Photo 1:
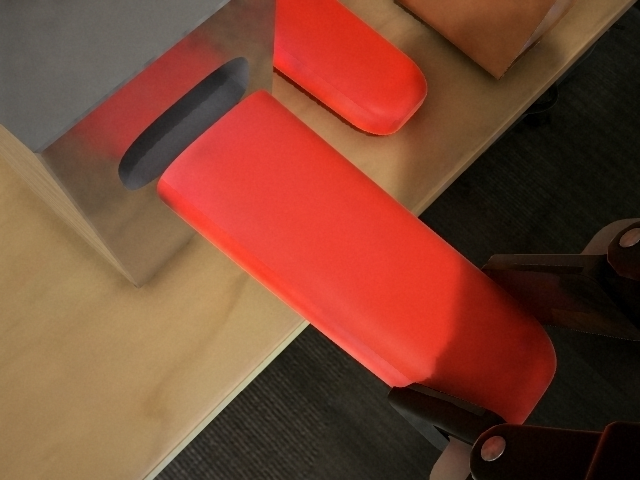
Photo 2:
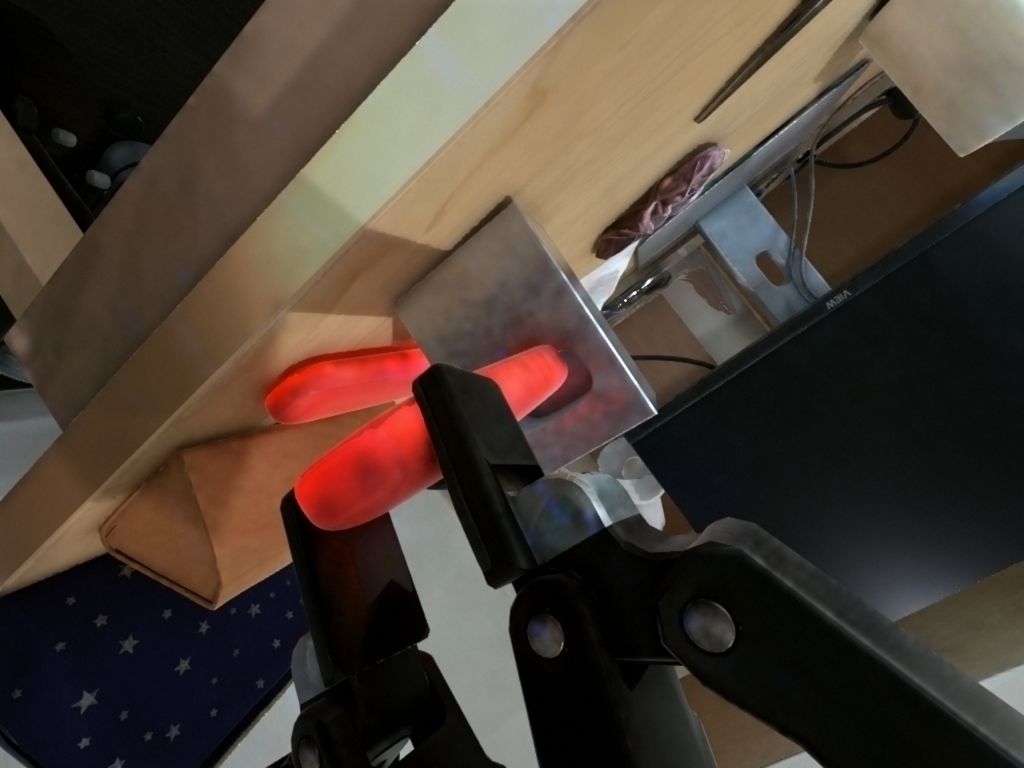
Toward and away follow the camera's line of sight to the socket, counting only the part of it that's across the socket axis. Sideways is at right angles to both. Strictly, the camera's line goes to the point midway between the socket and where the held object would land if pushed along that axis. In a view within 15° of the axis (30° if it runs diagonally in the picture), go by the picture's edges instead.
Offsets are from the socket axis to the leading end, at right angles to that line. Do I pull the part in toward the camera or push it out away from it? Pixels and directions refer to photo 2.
Pull it in toward the camera, 3 mm.
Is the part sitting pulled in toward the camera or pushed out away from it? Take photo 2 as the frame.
Pushed out away from the camera, 3 mm.
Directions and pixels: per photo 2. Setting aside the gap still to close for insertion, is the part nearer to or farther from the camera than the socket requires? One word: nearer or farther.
farther
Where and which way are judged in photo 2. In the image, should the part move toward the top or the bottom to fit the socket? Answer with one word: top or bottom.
bottom
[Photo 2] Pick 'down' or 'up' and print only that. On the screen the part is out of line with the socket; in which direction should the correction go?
down
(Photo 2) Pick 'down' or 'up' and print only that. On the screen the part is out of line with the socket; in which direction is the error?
up
